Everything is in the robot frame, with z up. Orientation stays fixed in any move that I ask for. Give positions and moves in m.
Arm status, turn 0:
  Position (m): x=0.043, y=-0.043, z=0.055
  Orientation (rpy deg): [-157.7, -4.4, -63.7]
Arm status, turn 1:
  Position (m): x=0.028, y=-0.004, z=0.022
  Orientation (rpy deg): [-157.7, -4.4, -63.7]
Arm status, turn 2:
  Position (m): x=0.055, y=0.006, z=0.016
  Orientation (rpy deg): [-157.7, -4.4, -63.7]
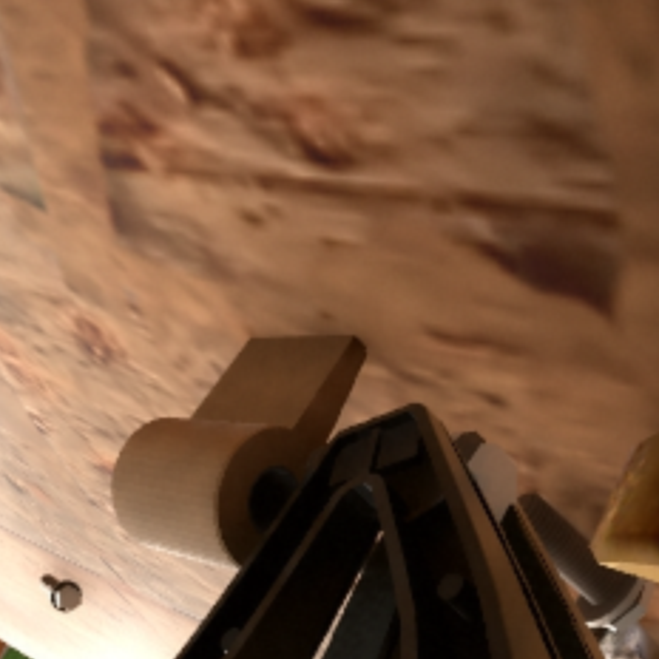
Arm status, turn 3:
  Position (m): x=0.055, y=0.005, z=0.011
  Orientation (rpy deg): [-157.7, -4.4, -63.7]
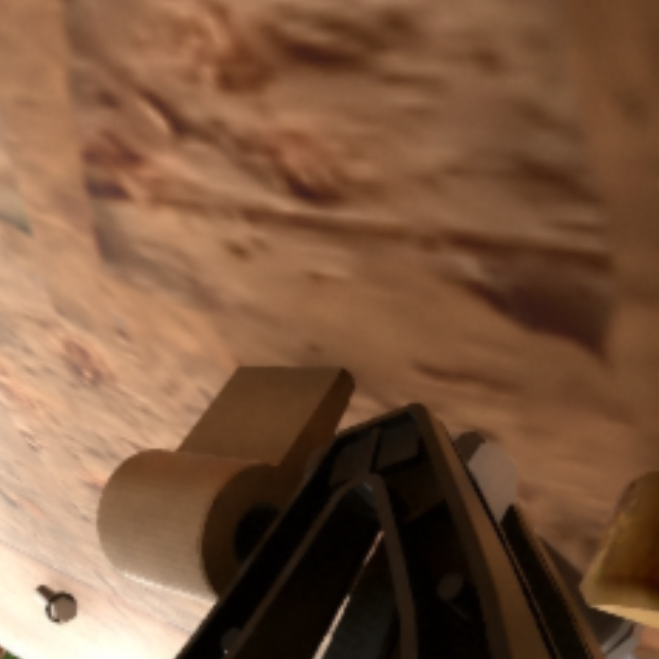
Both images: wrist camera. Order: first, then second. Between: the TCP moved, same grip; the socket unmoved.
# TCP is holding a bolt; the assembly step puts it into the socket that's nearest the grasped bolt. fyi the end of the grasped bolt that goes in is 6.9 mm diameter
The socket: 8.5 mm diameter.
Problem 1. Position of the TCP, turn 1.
x=0.028, y=-0.004, z=0.022
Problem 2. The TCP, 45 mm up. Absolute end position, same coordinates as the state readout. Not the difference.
x=0.055, y=0.005, z=0.056
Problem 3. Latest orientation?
[-157.7, -4.4, -63.7]
